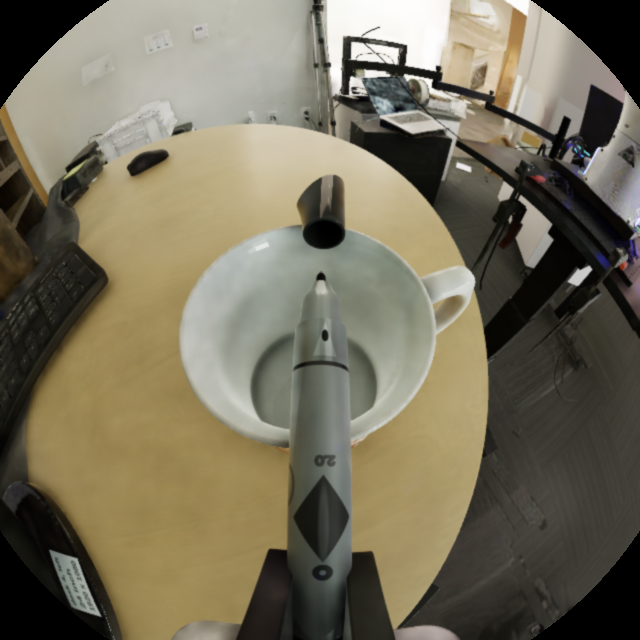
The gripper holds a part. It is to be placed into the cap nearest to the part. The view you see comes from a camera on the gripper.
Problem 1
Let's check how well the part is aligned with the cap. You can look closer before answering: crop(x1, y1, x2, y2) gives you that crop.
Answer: crop(270, 180, 430, 340)
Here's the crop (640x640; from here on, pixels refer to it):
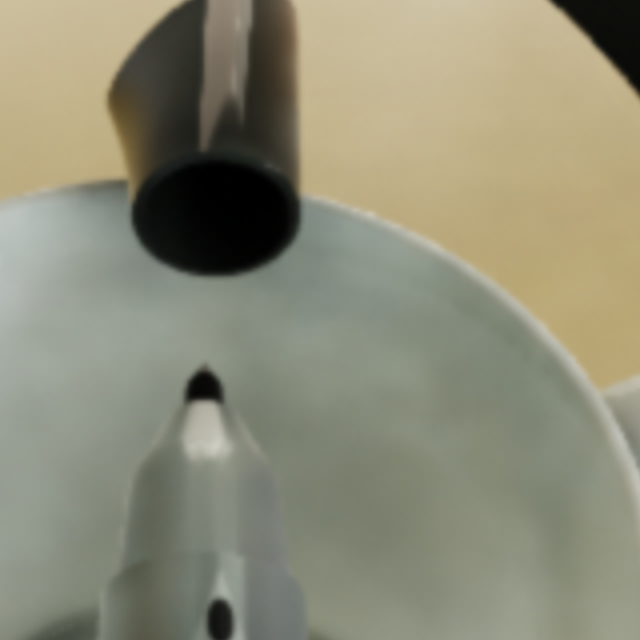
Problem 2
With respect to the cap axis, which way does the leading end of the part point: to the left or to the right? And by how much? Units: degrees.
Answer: Left, 1°
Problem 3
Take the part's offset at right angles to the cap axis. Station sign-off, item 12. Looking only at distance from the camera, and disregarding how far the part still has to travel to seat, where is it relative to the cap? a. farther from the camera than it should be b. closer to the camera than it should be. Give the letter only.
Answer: a
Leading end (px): (204, 362)
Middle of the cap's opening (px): (216, 218)
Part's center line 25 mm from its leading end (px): (203, 617)
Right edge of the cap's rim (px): (290, 220)
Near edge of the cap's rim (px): (218, 159)
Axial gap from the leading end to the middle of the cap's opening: 17 mm
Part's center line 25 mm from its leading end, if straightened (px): (196, 619)
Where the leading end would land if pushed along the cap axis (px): (208, 235)
